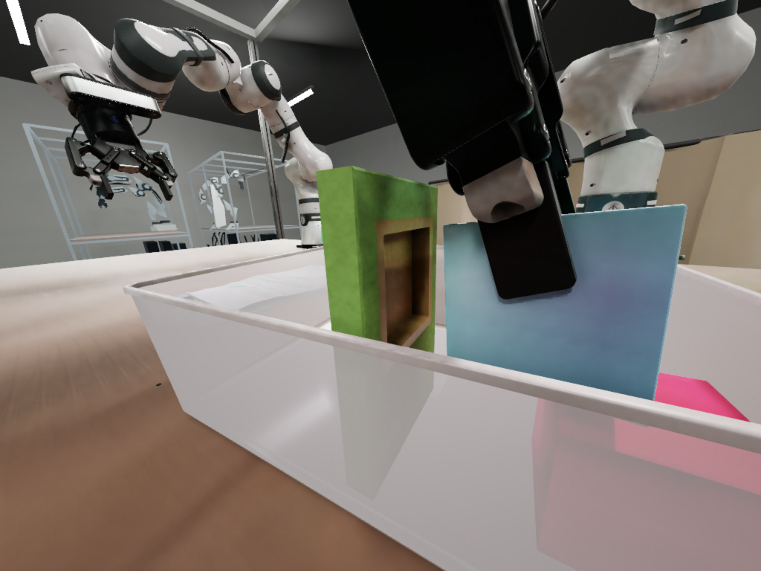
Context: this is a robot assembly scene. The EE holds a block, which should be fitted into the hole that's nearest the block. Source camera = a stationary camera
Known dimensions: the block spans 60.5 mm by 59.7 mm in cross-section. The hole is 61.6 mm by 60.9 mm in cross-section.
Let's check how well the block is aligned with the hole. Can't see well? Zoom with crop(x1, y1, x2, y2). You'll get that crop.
crop(260, 40, 640, 420)
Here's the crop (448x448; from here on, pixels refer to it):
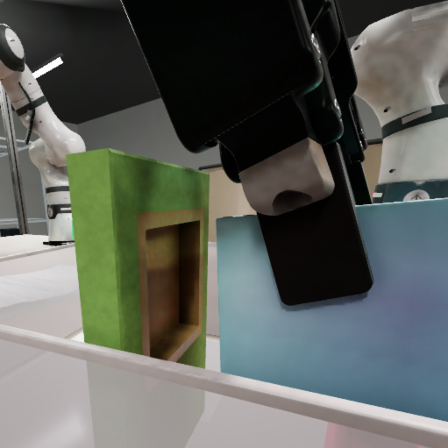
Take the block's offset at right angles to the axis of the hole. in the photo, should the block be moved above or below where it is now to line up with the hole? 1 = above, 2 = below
2
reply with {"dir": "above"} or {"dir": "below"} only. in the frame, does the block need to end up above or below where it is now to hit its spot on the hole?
{"dir": "below"}
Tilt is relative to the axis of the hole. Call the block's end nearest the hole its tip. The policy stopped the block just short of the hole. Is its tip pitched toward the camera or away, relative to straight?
Its tip is pitched away from the camera.
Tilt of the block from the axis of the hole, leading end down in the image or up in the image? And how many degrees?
Down, 1°
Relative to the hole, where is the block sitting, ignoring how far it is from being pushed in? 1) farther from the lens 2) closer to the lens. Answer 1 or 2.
2
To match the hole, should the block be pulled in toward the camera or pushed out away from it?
Pushed out
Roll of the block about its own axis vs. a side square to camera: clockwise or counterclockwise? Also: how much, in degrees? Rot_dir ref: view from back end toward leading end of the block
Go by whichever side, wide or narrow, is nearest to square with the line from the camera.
Counterclockwise, 14°
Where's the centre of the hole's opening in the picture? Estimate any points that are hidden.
(178, 289)
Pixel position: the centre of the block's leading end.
(249, 289)
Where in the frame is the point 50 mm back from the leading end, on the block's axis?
(408, 301)
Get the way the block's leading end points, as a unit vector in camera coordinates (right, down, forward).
[-0.77, -0.08, 0.63]
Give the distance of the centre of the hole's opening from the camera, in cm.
14.4 cm
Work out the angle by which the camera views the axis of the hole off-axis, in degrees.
68°
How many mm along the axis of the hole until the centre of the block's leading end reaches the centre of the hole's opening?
32.5 mm
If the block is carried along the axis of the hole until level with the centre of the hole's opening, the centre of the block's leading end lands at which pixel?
(177, 282)
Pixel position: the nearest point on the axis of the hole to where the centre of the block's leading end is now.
(249, 297)
